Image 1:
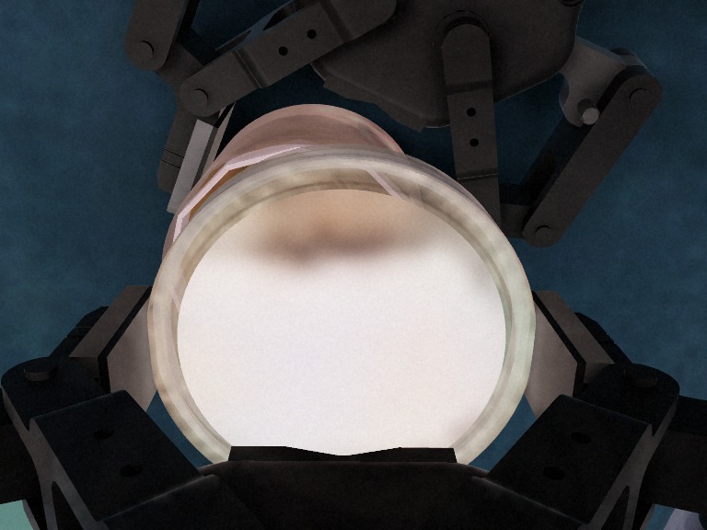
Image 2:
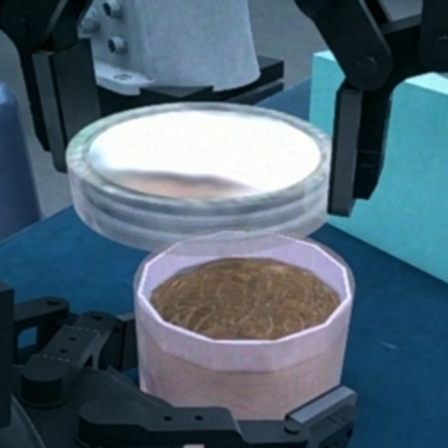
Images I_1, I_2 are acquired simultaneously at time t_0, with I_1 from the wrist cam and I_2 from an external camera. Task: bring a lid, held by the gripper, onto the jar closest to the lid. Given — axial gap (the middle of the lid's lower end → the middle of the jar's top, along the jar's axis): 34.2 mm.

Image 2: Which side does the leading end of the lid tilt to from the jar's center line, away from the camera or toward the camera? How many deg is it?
Away, 1 degree
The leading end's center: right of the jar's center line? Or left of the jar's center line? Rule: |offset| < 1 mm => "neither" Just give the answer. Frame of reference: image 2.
Left
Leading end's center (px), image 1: (342, 320)
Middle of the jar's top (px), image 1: (296, 279)
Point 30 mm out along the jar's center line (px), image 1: (289, 328)
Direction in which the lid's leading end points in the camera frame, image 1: [-0.02, -0.35, 0.94]
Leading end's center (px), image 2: (208, 190)
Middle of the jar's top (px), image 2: (248, 280)
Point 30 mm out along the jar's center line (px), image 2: (249, 202)
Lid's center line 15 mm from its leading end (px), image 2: (206, 145)
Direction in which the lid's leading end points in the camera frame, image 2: [-0.05, 0.79, 0.61]
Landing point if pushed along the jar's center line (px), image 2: (211, 280)
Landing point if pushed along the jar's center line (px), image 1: (341, 266)
